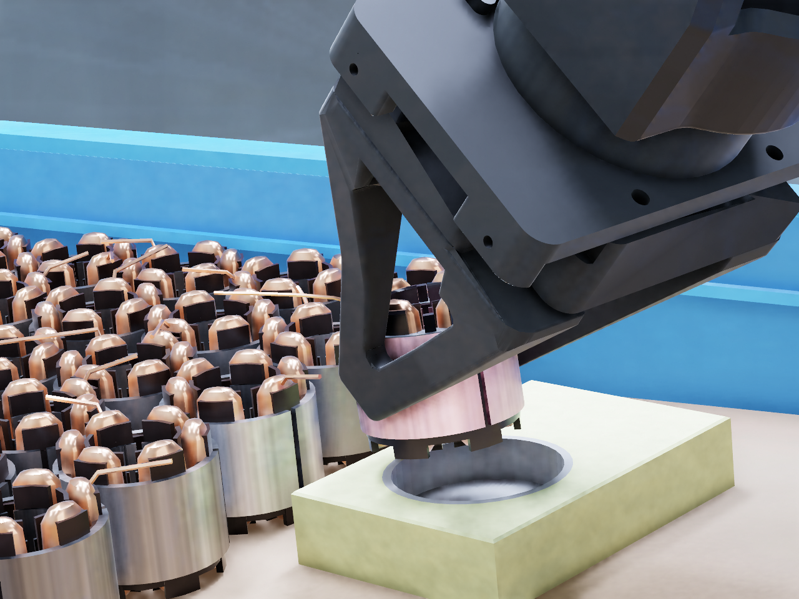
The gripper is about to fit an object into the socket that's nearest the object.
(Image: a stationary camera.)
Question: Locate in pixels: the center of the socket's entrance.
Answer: (477,468)
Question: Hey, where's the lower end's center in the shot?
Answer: (445,436)
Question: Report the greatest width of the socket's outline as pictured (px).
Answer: 173
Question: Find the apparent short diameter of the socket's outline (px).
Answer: 60
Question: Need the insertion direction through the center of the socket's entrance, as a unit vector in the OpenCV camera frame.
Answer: [0.09, 0.95, 0.29]
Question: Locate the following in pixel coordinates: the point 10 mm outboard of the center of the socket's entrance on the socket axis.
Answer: (473,427)
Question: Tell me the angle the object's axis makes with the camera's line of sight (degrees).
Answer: 75
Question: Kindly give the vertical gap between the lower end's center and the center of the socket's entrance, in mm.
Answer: 7
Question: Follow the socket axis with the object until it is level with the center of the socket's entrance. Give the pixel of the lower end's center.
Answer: (448,466)
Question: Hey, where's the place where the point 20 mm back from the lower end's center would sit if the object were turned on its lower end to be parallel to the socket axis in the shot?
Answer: (438,352)
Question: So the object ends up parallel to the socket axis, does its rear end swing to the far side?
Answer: No
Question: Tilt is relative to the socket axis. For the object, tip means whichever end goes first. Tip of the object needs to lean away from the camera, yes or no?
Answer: Yes
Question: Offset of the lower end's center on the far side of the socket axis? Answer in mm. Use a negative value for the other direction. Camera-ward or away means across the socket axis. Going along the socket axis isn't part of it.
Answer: +3
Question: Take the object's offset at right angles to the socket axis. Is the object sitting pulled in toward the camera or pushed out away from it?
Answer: Pushed out away from the camera, 3 mm.
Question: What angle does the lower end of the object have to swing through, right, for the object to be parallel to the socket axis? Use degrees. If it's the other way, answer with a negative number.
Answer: -3
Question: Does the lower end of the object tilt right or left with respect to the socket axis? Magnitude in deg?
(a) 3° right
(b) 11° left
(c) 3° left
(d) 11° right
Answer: a
